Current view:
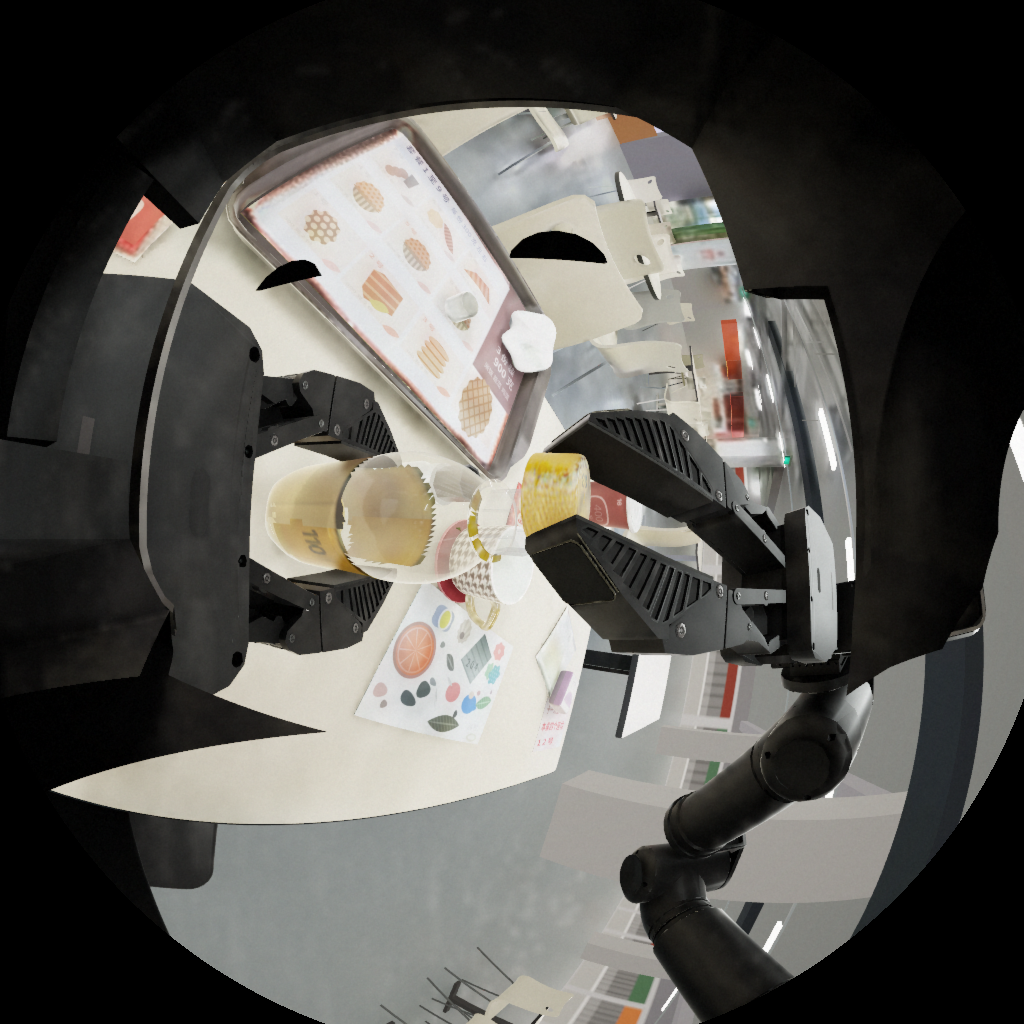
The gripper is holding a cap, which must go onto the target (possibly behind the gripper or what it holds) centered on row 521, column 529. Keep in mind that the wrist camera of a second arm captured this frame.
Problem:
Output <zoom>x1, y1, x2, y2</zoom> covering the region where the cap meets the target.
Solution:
<zoom>450, 400, 660, 610</zoom>
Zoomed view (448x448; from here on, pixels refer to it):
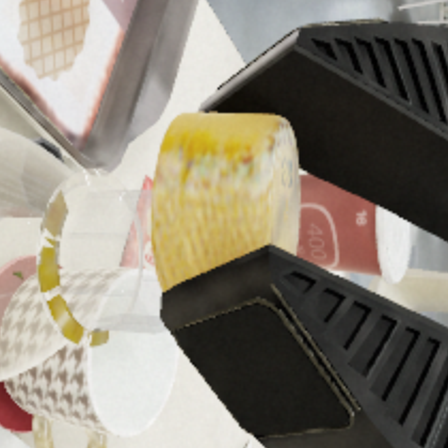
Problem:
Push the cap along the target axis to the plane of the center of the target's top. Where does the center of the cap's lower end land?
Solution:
(151, 209)
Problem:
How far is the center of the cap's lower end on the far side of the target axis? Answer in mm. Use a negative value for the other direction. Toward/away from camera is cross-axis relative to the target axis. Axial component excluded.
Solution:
-6.1
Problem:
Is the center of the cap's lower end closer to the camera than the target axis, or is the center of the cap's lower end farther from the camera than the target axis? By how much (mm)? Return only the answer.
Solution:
6.1 mm closer
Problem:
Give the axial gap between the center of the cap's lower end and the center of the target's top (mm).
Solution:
5.5
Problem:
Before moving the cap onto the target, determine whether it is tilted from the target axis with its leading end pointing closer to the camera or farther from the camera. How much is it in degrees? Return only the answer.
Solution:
12.3° closer
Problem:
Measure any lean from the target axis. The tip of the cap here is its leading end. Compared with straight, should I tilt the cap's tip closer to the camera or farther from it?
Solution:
Farther from the camera.
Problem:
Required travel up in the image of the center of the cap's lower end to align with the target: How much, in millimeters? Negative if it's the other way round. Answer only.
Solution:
-8.2
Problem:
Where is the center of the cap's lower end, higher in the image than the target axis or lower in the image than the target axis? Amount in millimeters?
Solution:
8.2 mm higher
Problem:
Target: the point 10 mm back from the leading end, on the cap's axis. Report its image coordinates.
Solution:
(243, 212)
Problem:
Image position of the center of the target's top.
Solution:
(169, 260)
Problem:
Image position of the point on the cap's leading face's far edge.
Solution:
(207, 212)
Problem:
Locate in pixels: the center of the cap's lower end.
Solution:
(181, 209)
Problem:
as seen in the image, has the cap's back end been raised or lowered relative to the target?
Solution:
it's been lowered.
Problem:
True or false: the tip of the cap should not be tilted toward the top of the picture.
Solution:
True
